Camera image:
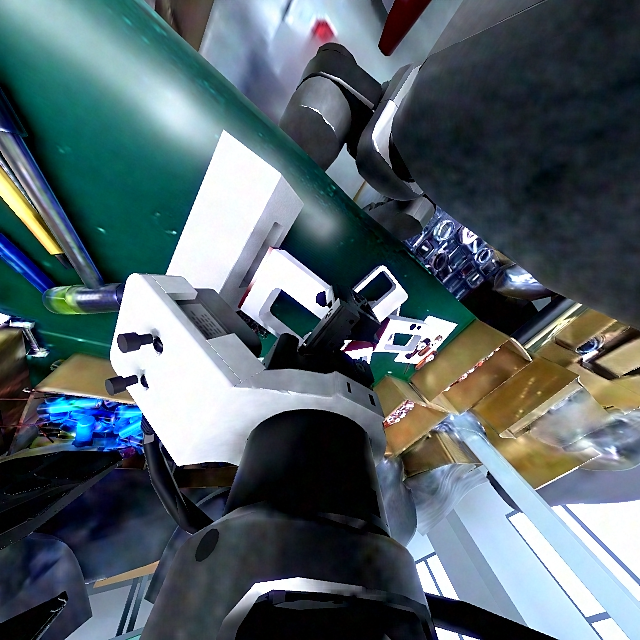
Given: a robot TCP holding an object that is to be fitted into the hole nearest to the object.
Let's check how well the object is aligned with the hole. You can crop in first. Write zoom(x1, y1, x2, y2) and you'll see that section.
zoom(170, 170, 400, 400)
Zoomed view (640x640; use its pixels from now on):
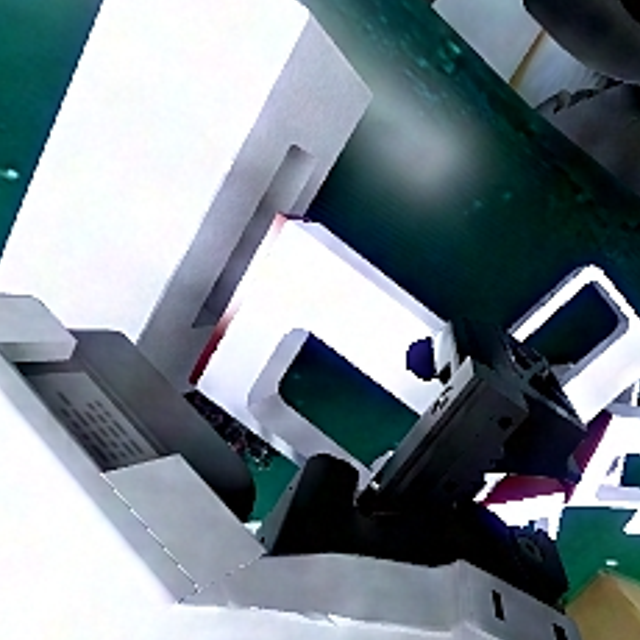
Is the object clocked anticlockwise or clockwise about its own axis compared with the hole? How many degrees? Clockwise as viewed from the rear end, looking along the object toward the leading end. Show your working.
Across its leading end, its midline runs from (205, 374) to (293, 214)
Matched to the hole, that would run from (200, 375) to (297, 215)
So it's rolled about 5° anticlockwise
Answer: anticlockwise, 5 degrees
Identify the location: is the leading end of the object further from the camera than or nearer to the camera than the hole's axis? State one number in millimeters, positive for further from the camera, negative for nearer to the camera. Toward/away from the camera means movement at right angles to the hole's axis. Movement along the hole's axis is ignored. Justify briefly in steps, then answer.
Leading end at (246, 300), hole at (254, 244)
Gap along the axis ≈ 10.2 mm
Pushed straight in, it lands at (221, 281)
Its miss has a component of 4.1 px nearer to the camera
Scale that way ≈ 1.34 px/mm
Offset = 4.1 / 1.34 = 3.1 mm
Answer: -3.1
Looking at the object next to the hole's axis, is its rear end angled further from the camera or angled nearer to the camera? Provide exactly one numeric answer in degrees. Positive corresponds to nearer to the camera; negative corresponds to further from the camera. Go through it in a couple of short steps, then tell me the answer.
If it were straight, the object would be seen about 68° from end-on
It's seen about 68° from end-on
Its rear end leans 68 - 68 = 0°
Answer: 0
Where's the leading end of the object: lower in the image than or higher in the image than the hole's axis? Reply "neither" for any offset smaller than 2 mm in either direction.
lower
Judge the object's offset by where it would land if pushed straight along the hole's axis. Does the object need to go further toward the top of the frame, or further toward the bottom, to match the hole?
Further toward the top
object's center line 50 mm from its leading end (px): (364, 393)
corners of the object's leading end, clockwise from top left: (278, 212), (307, 216), (220, 369), (187, 380)
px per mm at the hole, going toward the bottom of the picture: 3.0
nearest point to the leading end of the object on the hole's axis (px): (278, 262)
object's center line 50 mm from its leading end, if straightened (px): (365, 391)
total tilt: 1 degree
